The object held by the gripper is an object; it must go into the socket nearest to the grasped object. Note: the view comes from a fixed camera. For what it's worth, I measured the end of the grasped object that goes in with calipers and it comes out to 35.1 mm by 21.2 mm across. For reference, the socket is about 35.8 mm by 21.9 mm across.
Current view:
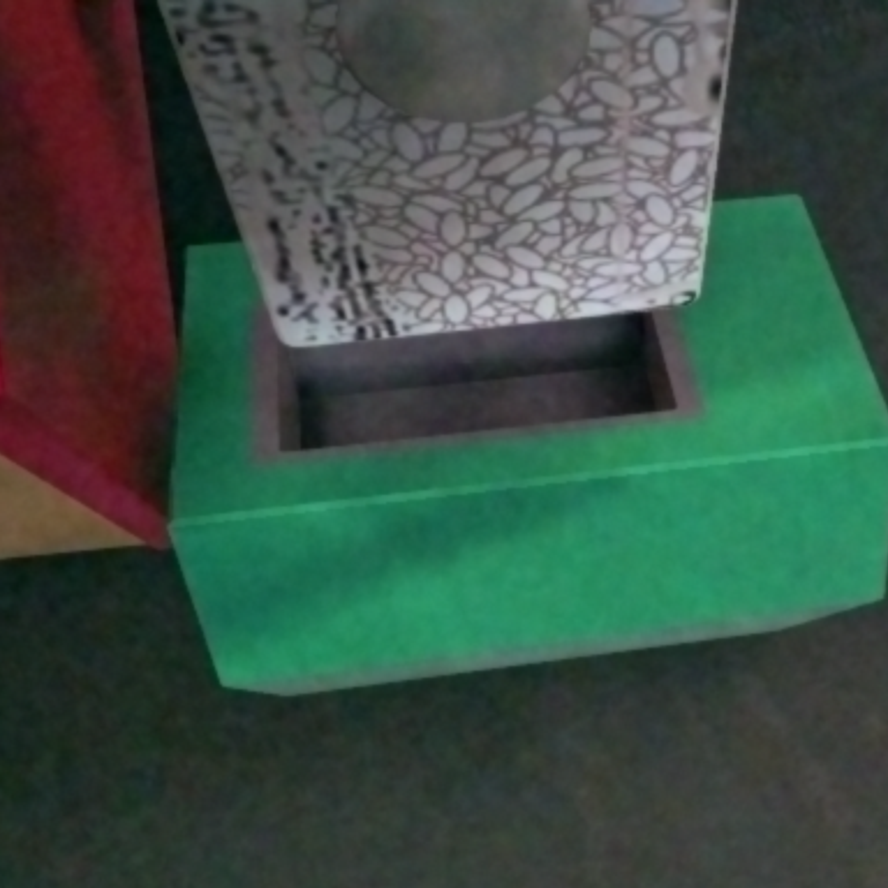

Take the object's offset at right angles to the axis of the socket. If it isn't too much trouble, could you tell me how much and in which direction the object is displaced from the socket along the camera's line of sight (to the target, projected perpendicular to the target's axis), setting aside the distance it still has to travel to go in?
3.6 mm toward the camera
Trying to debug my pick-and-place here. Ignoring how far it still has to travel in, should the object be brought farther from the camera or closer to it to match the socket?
Farther
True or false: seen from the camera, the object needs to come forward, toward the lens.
False
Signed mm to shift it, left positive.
2.1 mm
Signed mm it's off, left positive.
-2.1 mm
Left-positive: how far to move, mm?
2.1 mm
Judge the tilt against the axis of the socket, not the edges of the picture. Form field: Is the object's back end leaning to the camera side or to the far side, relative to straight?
The back end leans 21.2° to the camera side.
